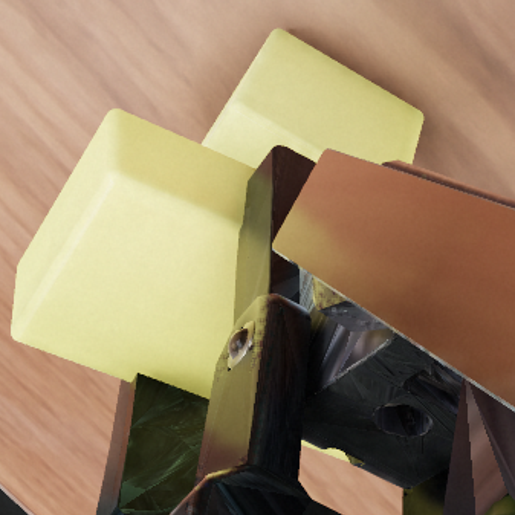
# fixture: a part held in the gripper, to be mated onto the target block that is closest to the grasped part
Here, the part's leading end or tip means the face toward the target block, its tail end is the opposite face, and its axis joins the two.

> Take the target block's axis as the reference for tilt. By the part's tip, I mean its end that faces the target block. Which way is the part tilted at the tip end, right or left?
Left
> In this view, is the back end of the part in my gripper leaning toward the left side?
No
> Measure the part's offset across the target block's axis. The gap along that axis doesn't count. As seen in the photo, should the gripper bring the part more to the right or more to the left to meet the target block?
It should bring it more to the left.
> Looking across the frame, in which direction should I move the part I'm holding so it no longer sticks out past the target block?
To the left.
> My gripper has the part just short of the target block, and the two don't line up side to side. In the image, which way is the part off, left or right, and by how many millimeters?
Right, 1.3 mm
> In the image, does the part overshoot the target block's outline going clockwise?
Yes.
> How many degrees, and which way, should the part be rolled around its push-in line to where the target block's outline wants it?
1.8° counterclockwise.
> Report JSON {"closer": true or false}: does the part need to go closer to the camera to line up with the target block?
{"closer": false}
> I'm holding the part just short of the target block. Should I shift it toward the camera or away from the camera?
I should shift it away from the camera.
